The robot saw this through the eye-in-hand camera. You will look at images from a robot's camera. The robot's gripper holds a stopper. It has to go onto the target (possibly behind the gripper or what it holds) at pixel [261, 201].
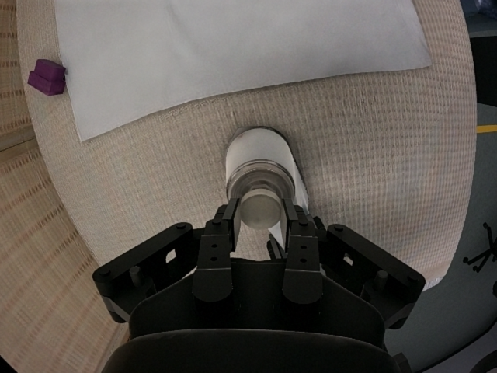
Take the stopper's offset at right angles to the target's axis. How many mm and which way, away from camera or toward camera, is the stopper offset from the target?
1.7 mm away from the camera.

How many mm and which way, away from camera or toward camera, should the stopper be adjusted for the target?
1.7 mm toward the camera.
